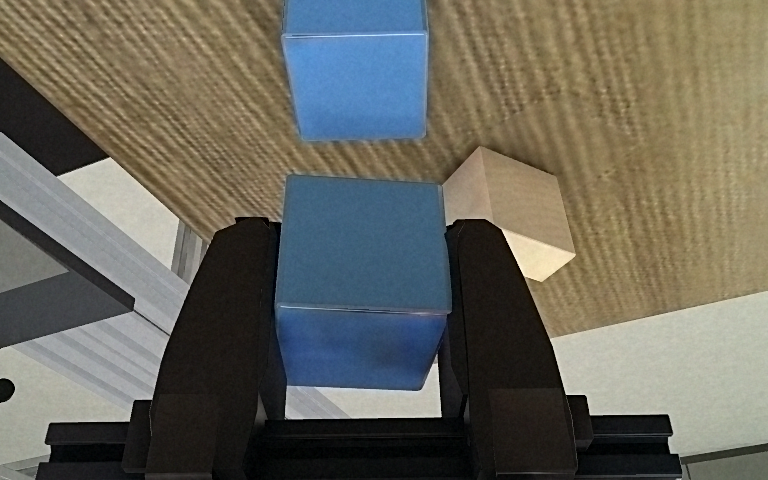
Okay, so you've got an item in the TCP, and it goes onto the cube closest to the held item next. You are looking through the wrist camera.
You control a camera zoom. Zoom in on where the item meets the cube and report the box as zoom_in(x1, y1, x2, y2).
zoom_in(130, 10, 580, 460)
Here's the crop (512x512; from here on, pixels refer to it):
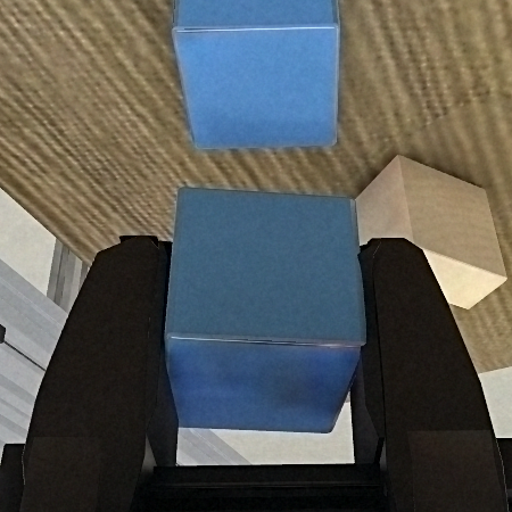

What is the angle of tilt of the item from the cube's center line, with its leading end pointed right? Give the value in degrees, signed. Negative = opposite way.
1

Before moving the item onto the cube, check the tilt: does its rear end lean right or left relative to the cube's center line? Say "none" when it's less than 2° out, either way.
none

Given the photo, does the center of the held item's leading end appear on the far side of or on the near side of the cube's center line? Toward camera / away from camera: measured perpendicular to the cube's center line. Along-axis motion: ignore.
far side

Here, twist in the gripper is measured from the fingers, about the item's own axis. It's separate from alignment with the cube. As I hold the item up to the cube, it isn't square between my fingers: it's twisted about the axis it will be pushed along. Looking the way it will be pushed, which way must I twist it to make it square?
Counterclockwise

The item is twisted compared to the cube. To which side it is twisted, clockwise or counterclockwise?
Clockwise

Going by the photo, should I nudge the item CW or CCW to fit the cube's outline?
Nudge it 8° CCW.

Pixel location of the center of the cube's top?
[259, 93]

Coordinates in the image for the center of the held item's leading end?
[259, 244]

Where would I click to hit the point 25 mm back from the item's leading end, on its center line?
[258, 365]

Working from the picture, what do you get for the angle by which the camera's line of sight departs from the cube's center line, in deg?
43°

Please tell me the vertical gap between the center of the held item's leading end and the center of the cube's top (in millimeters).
26.8 mm

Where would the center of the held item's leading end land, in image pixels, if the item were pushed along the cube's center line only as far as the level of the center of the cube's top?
[258, 136]

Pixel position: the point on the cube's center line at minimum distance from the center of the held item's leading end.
[260, 203]

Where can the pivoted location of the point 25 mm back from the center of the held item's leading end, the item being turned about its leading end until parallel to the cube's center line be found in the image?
[260, 367]
